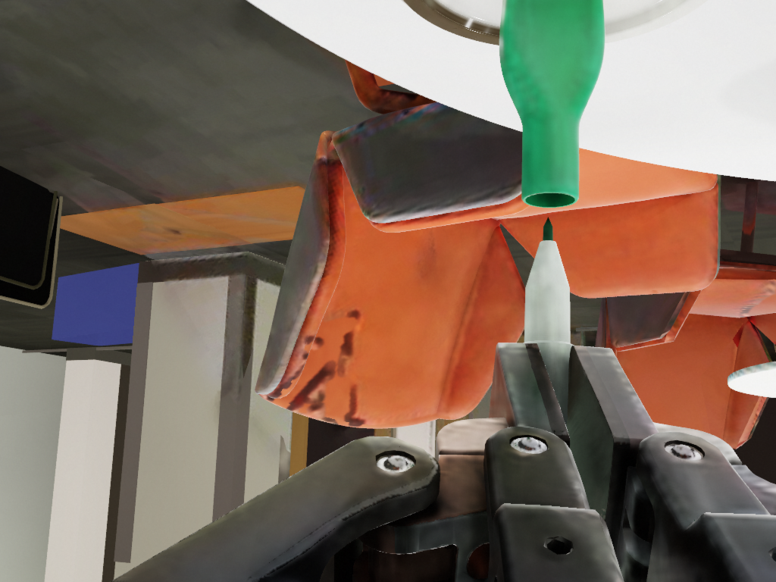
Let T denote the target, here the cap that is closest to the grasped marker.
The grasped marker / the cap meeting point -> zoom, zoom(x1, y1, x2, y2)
zoom(460, 160, 680, 380)
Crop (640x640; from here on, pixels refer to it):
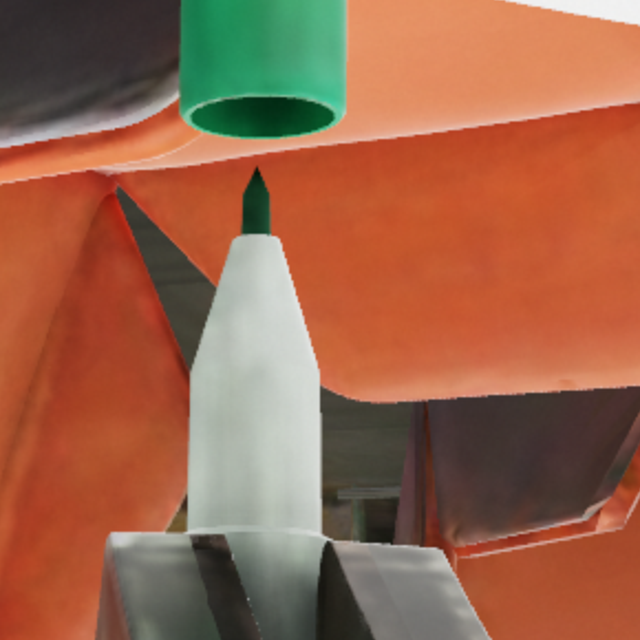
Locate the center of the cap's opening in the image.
[262, 117]
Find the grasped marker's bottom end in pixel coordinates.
[256, 165]
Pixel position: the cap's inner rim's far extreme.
[262, 137]
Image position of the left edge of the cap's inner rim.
[189, 117]
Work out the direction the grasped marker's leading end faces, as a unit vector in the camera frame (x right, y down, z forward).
[0.04, -0.98, 0.18]
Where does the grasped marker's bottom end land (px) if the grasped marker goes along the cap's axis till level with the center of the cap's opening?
[256, 125]
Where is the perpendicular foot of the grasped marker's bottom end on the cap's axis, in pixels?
[262, 157]
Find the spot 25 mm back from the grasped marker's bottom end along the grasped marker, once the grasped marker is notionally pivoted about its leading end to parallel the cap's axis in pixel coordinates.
[253, 541]
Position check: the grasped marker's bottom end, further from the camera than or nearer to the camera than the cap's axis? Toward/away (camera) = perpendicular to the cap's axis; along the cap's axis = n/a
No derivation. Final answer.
Further
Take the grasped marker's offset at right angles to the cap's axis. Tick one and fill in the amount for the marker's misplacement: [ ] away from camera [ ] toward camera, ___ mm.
Away from camera, 1.8 mm
